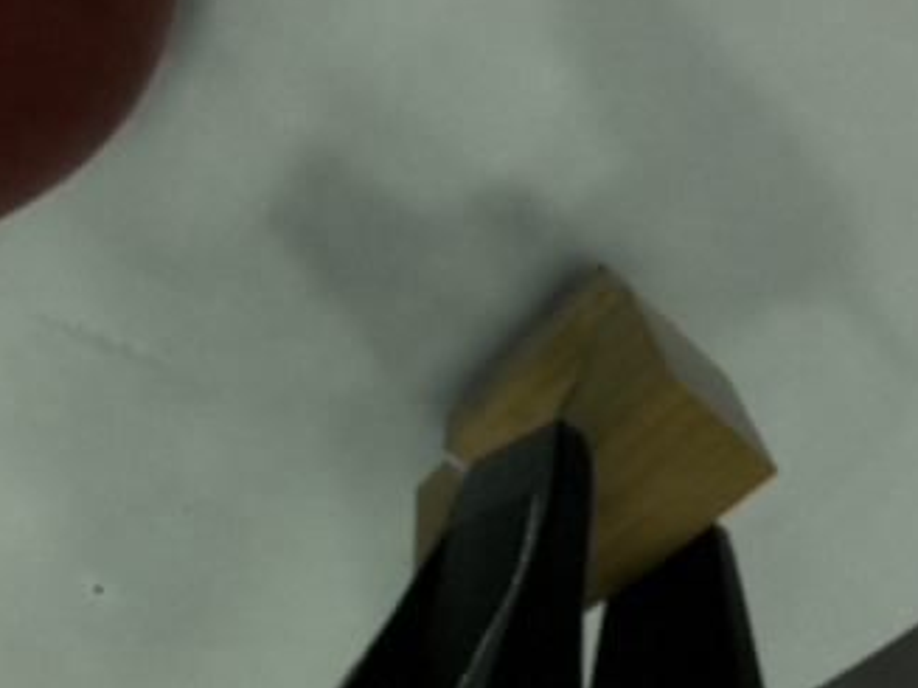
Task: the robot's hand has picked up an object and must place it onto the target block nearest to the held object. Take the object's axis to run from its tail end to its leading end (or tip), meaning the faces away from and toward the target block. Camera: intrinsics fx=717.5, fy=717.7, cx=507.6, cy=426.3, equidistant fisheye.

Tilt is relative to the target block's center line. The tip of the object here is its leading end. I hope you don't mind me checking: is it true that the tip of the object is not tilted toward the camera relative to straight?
No

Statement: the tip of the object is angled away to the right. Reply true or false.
false

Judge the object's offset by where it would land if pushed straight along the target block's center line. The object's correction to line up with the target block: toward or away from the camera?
Away

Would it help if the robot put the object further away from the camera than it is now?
Yes

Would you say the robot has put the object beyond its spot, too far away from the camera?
No
